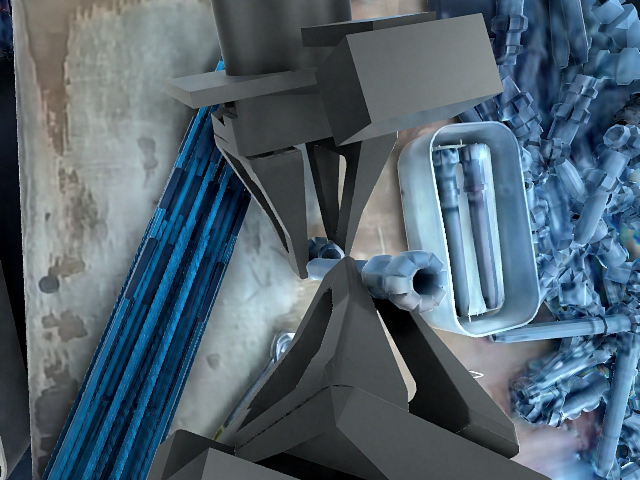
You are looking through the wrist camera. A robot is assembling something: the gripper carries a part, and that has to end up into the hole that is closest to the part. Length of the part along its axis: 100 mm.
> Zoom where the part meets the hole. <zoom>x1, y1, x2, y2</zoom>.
<zoom>260, 200, 370, 310</zoom>
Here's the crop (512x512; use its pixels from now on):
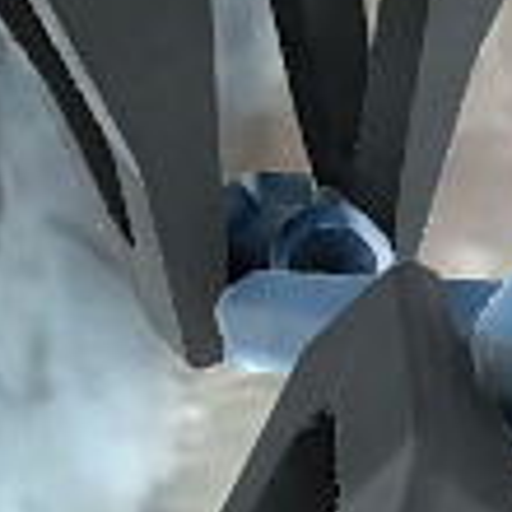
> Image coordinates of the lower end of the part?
x=246, y=314
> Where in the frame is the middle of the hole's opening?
x=332, y=273
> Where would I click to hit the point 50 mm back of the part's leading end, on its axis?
x=438, y=337
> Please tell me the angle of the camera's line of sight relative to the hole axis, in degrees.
21°
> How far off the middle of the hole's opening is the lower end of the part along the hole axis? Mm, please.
1.4 mm
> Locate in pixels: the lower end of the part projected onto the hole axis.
x=336, y=273
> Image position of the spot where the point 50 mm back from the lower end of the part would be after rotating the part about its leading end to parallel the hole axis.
x=442, y=327
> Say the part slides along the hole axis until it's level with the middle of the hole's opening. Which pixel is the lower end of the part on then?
x=242, y=314
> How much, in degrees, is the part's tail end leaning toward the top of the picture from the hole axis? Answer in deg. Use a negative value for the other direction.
-1
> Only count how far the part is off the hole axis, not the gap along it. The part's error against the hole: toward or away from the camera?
Toward
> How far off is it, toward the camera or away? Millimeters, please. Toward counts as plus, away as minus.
+9.8 mm
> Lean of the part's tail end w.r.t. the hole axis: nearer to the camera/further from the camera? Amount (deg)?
0°
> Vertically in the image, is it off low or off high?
Low
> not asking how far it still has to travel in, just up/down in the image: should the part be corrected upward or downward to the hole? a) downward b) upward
b
